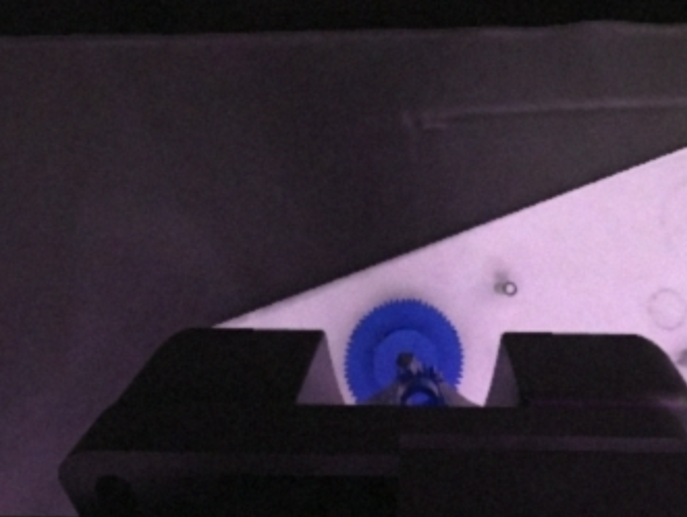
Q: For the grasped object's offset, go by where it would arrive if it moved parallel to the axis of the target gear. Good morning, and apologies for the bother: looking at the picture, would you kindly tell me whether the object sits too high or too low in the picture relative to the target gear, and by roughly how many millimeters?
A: Too low, by 3.8 mm
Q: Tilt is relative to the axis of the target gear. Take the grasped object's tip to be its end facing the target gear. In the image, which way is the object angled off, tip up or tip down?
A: Tip up
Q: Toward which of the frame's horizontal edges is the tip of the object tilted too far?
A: Toward the top edge
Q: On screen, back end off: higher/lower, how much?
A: Lower, 5°
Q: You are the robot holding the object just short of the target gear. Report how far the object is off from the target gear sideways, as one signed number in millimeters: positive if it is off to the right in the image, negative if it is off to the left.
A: +3.3 mm
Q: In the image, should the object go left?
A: Yes
